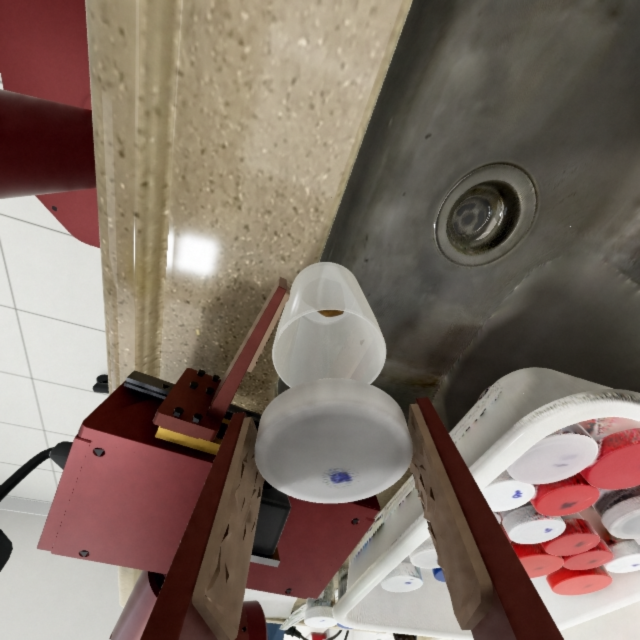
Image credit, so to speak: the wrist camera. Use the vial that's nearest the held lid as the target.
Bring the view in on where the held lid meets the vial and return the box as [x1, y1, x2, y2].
[190, 230, 480, 520]
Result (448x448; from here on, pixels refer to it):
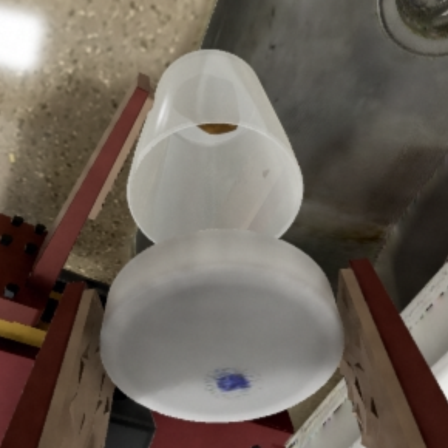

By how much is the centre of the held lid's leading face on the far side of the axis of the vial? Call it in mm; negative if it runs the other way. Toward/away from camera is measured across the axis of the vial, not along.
12

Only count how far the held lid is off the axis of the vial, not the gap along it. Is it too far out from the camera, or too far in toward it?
Too far out from the camera, 12 mm.
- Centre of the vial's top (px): (215, 198)
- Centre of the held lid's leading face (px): (219, 313)
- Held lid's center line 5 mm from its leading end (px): (220, 336)
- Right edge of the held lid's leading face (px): (332, 308)
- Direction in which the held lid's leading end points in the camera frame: [-0.01, -0.48, 0.88]
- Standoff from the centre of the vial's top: 21 mm
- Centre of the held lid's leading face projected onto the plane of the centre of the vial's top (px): (215, 236)
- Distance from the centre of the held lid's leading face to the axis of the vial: 12 mm
